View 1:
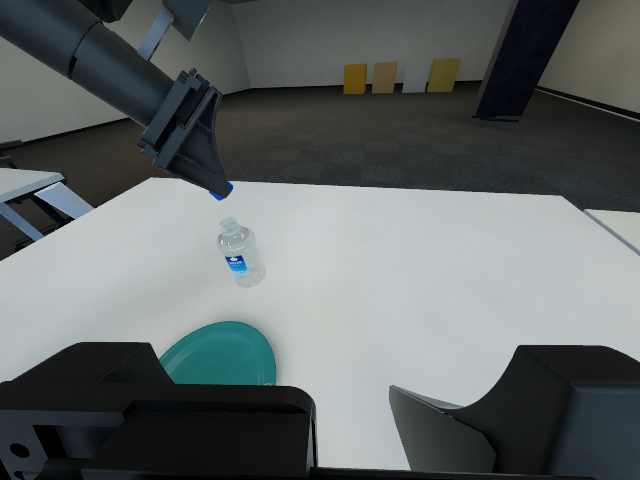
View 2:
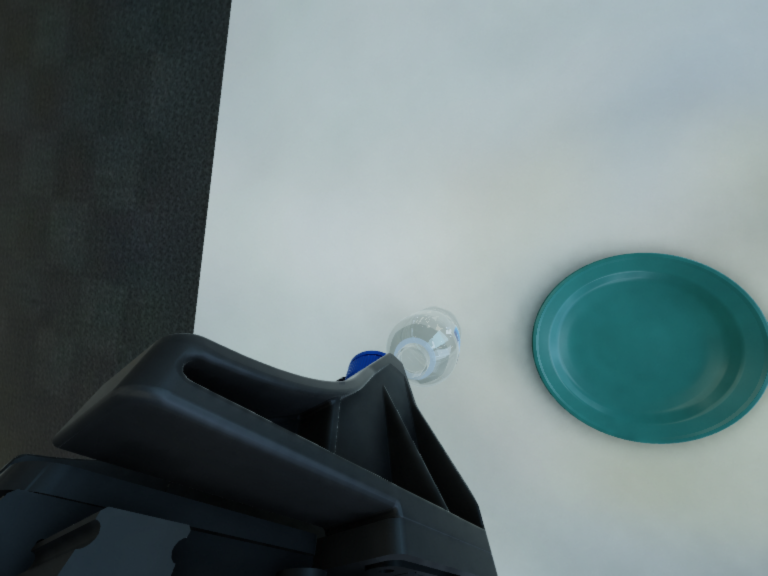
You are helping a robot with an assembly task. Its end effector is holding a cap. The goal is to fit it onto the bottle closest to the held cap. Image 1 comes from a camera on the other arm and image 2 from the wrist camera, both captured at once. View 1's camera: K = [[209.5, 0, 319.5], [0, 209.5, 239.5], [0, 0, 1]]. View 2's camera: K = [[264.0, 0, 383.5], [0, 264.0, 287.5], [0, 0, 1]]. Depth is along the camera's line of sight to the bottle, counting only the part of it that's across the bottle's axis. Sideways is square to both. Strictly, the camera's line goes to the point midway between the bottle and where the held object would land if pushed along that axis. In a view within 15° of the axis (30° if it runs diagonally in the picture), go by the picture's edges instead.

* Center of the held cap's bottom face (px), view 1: (225, 192)
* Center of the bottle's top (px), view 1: (228, 221)
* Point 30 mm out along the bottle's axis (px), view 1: (220, 204)
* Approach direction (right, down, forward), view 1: [0.05, 0.75, 0.66]
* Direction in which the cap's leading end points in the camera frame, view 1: [0.46, 0.54, 0.70]
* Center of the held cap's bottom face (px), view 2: (374, 371)
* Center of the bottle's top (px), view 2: (410, 363)
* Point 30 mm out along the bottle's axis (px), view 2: (399, 378)
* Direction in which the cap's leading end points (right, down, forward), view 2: [0.11, -0.43, 0.90]
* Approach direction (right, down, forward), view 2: [0.32, -0.02, 0.95]
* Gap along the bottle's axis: 42.3 mm
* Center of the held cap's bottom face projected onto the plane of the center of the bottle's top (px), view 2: (395, 352)
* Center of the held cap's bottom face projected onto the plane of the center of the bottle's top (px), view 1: (234, 217)

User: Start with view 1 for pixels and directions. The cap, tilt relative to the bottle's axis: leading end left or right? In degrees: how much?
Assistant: Right, 26 degrees

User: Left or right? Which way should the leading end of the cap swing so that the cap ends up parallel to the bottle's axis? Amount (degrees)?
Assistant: Left, 26 degrees

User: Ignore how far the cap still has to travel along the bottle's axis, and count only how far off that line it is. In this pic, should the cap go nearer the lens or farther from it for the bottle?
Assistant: Nearer

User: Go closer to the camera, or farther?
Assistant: Closer.
